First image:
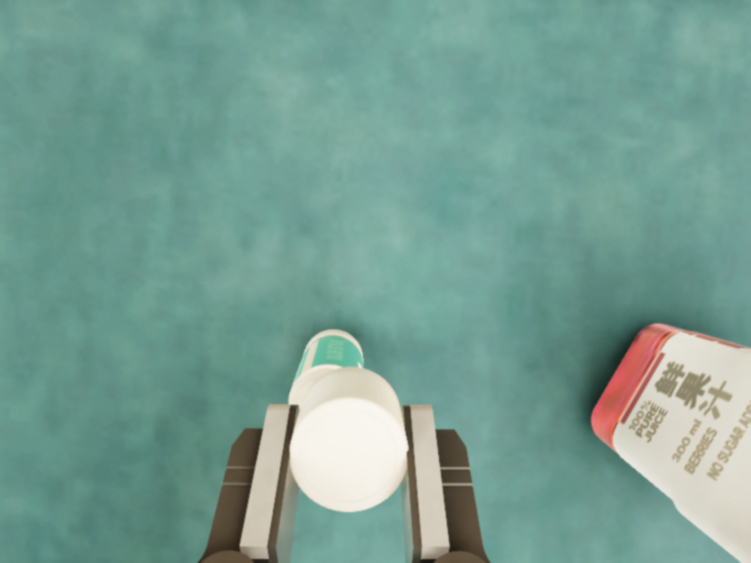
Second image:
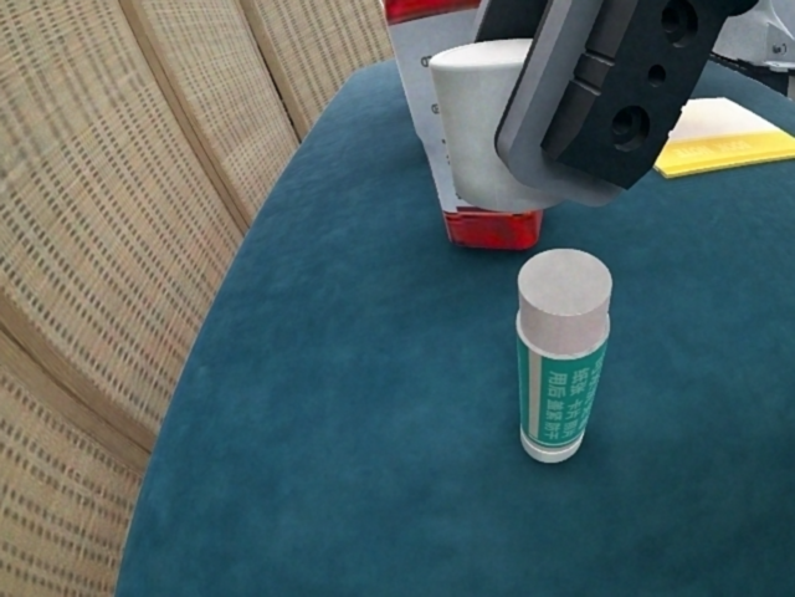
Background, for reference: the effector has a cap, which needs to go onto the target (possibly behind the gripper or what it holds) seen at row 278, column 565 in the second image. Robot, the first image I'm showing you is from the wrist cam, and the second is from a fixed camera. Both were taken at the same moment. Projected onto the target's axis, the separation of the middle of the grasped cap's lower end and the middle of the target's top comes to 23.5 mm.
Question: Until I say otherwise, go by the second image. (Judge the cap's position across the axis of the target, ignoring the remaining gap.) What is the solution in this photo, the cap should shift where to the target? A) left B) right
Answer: B
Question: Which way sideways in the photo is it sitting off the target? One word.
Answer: left
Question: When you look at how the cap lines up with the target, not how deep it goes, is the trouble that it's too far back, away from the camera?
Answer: Yes
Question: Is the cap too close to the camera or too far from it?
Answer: Too far
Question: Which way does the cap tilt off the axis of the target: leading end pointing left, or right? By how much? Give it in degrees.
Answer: 2.4° left
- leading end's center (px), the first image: [350, 415]
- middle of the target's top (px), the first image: [326, 416]
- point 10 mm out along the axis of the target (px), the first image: [324, 427]
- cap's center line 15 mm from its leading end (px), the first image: [349, 437]
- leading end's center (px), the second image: [516, 178]
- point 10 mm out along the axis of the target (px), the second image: [565, 243]
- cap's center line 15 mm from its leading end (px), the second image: [508, 107]
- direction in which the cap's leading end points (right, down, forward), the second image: [0.24, 0.70, 0.68]
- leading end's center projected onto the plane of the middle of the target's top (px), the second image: [525, 266]
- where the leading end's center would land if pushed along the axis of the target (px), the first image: [350, 391]
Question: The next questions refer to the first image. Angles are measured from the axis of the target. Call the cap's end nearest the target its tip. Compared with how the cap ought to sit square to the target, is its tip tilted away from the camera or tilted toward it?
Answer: Toward it
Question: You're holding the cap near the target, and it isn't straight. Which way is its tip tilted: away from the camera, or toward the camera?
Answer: toward
